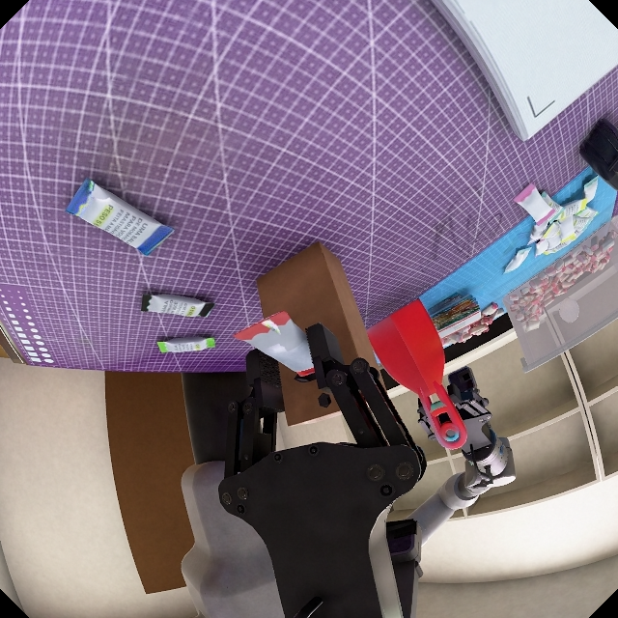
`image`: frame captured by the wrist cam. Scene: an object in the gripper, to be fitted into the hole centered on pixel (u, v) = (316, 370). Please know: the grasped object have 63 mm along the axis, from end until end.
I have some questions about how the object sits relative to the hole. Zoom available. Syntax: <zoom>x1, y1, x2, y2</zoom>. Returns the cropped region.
<zoom>250, 260, 420, 430</zoom>
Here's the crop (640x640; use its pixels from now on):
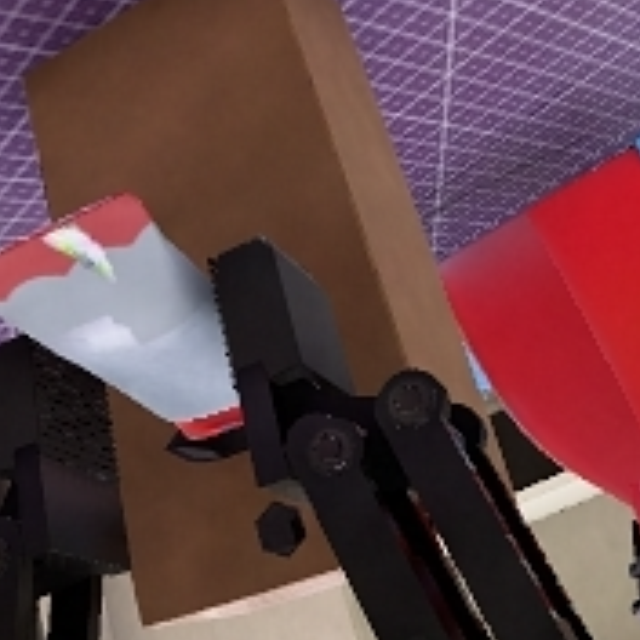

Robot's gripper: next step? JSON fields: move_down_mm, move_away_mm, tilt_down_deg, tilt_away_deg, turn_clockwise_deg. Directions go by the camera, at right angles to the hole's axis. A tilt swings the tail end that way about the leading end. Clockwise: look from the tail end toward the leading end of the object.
{"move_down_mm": 1.4, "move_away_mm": 7.5, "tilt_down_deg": 13, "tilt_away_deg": 0, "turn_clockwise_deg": 0}
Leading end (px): [268, 412]
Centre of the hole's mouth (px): [250, 418]
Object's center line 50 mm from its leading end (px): [87, 284]
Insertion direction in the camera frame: [0.52, 0.25, 0.82]
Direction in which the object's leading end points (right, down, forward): [0.47, 0.47, 0.75]
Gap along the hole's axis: 7.5 mm
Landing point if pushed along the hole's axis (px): [290, 416]
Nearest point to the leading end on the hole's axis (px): [226, 415]
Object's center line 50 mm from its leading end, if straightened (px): [63, 378]
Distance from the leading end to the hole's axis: 7.6 mm
